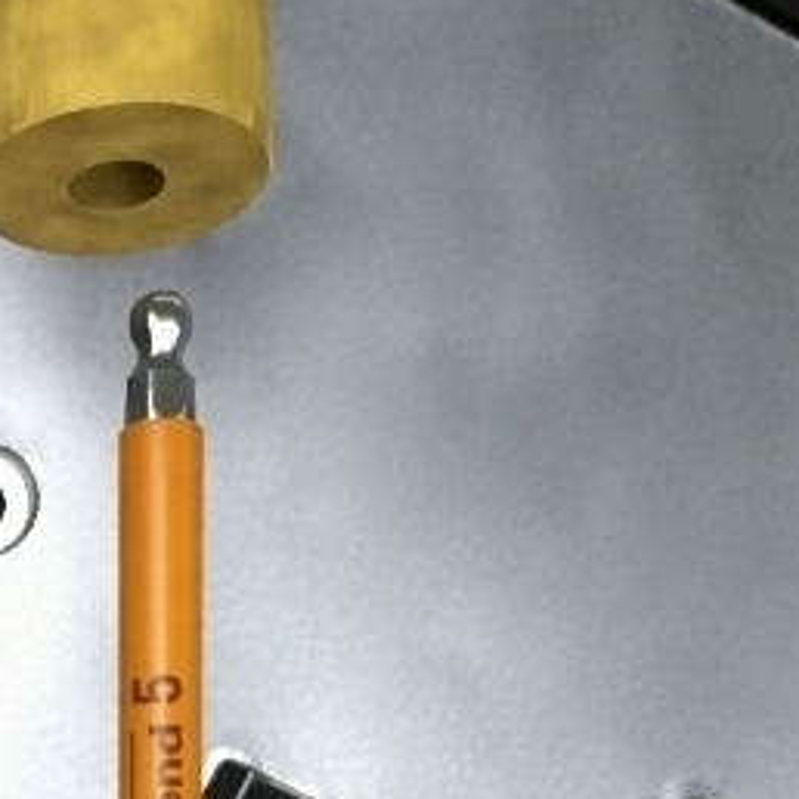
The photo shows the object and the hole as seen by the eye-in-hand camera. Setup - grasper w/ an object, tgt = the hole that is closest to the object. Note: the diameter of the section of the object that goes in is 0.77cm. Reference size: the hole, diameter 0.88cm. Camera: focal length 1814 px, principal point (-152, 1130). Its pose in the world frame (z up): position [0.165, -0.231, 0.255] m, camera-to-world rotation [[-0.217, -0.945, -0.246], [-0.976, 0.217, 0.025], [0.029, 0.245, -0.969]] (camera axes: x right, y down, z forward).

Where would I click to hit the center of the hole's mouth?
(116, 185)

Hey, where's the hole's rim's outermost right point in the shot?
(165, 180)

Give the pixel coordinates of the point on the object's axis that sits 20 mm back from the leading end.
(160, 522)

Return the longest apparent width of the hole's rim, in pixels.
97

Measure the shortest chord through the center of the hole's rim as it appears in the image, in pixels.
48

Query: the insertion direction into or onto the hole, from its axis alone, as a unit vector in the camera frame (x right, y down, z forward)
[-0.02, -1.00, -0.01]

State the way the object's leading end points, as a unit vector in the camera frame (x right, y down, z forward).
[-0.01, -1.00, -0.08]

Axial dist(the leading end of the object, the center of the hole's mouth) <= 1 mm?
No

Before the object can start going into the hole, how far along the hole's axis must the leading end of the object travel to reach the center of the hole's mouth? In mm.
10.6 mm

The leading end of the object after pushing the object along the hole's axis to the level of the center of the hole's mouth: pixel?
(158, 180)

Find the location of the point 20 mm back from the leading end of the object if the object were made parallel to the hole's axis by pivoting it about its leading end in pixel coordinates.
(164, 517)

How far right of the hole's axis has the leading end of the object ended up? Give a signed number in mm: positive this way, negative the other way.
3.8

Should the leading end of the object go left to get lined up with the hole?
Yes

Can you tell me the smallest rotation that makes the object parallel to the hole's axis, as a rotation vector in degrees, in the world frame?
[1, 4, 0]

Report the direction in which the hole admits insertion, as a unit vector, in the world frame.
[0.95, -0.20, -0.24]

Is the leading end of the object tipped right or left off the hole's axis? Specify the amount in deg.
1° right

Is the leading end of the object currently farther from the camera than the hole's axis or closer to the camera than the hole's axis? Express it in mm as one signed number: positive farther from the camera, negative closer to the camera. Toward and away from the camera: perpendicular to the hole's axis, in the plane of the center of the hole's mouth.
-0.1

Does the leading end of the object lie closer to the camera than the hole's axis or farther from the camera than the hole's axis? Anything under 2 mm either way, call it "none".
none

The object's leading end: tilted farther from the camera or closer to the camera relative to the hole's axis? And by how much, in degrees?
4° closer

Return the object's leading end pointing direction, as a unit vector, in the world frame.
[0.96, -0.21, -0.17]

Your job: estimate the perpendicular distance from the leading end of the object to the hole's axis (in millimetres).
3.8
